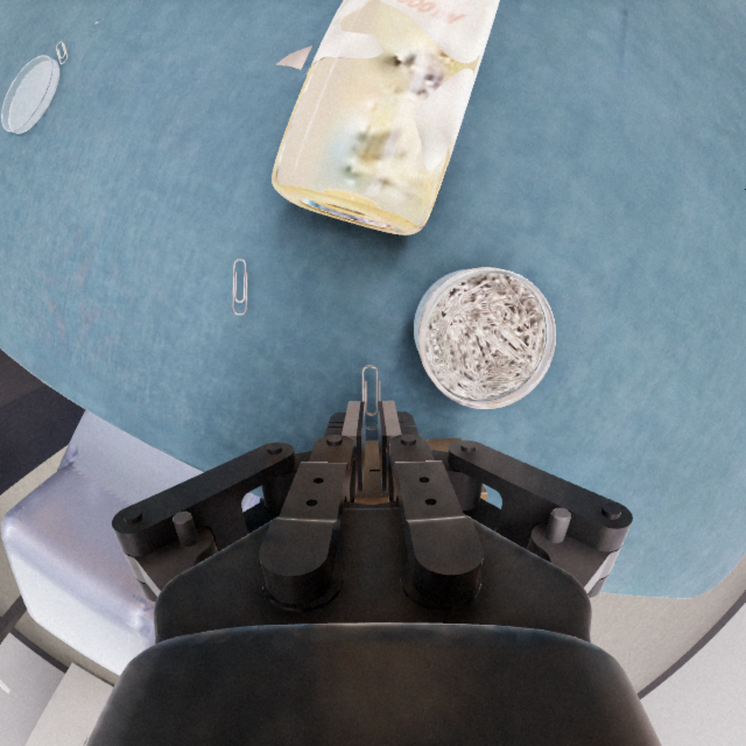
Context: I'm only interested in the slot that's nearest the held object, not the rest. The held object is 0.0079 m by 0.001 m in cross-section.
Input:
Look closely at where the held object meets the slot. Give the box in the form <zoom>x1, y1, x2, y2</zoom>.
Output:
<zoom>290, 350, 450, 510</zoom>
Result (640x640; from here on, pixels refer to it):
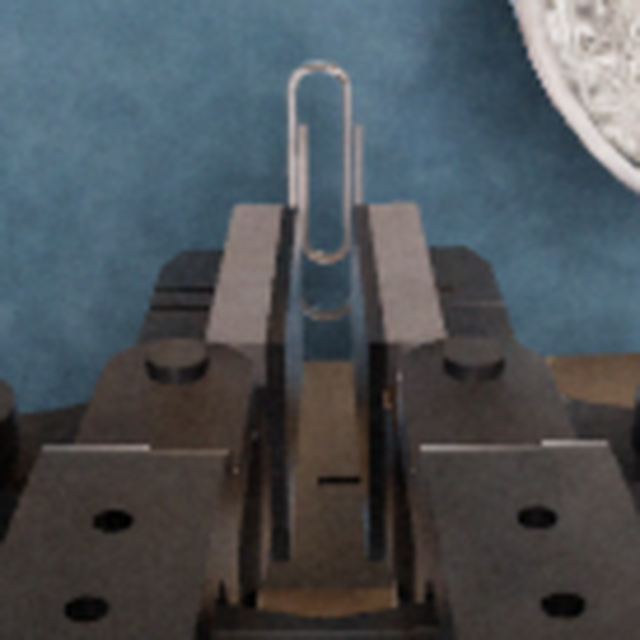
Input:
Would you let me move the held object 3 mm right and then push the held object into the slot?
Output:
No. Tilt the held object's back end 5° to the near side, pivoting on its leading end. Then make that move, and slide it straight in.
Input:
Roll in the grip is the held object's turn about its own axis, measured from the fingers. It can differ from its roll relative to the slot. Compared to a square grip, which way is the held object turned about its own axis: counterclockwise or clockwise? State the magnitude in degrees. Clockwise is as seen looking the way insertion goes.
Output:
Can't tell exactly from this view: probably between 7° clockwise and 24° counterclockwise. I'd look again from closer, or from another side.
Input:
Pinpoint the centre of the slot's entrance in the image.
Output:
(352, 480)
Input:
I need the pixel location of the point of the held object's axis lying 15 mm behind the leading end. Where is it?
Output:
(325, 186)
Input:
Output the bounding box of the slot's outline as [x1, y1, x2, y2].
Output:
[314, 475, 389, 484]
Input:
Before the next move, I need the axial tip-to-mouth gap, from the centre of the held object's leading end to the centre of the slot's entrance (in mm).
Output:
20
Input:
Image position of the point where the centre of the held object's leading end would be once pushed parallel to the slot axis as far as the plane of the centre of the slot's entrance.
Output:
(329, 478)
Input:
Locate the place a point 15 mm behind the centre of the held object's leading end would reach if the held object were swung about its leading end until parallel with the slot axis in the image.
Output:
(324, 190)
